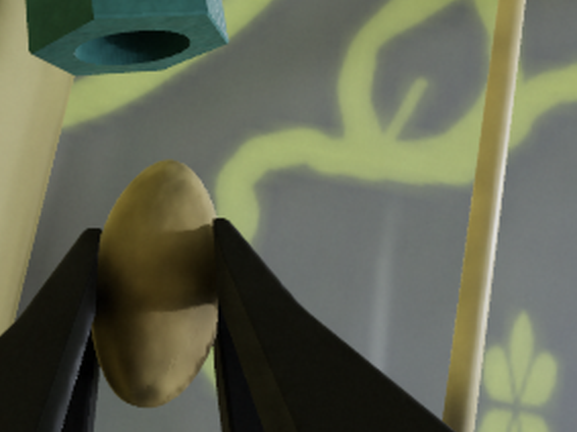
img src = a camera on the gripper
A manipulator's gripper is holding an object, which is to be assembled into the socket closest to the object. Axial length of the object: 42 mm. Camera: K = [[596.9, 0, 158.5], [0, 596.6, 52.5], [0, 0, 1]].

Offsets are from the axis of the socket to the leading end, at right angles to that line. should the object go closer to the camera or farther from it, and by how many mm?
closer to the camera, 5 mm
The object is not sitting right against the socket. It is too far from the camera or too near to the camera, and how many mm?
Too far from the camera, by 5 mm.
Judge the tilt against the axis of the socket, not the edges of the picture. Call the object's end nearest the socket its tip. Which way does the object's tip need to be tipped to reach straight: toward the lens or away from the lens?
Toward the lens, by 20°.
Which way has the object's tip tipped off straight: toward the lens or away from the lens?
Away from the lens, by 20°.
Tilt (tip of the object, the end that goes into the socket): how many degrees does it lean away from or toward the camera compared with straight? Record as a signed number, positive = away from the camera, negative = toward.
20°
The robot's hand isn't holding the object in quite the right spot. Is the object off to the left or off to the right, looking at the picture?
It's off to the right.
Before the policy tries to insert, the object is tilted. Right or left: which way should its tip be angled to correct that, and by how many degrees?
Left, 13 degrees
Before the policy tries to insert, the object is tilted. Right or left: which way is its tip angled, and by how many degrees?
Right, 13 degrees
